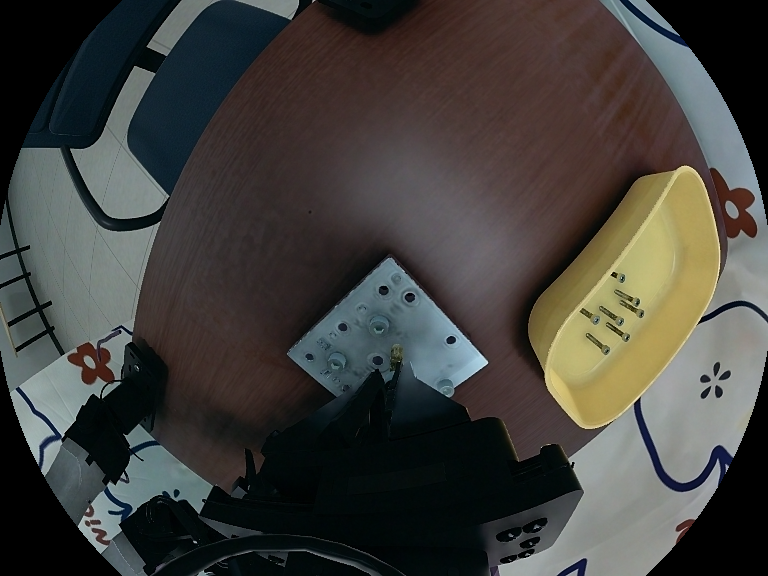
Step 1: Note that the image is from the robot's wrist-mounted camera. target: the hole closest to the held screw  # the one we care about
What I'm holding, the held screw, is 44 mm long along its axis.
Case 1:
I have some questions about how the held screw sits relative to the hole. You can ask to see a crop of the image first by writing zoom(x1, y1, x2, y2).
zoom(370, 280, 470, 380)
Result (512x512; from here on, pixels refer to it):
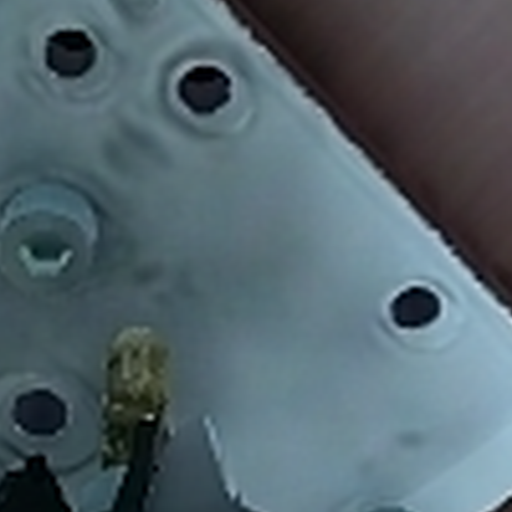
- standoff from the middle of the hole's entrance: 9 mm
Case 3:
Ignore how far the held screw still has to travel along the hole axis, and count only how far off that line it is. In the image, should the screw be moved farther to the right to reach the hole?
No
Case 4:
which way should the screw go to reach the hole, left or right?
left
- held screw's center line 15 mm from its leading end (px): (135, 410)
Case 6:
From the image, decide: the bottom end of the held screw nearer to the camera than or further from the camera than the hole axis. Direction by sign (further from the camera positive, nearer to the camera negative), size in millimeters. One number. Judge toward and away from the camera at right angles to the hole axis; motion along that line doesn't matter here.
-18
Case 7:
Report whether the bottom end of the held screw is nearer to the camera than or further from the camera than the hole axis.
nearer
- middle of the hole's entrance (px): (40, 415)
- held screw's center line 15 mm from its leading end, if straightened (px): (134, 411)
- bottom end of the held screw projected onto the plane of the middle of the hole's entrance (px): (138, 314)
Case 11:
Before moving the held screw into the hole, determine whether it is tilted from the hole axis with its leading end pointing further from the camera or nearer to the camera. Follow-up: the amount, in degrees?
1° further
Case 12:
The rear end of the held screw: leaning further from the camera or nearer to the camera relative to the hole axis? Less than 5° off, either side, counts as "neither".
neither
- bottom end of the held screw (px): (137, 349)
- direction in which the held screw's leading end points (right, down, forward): [0.05, -0.30, 0.95]
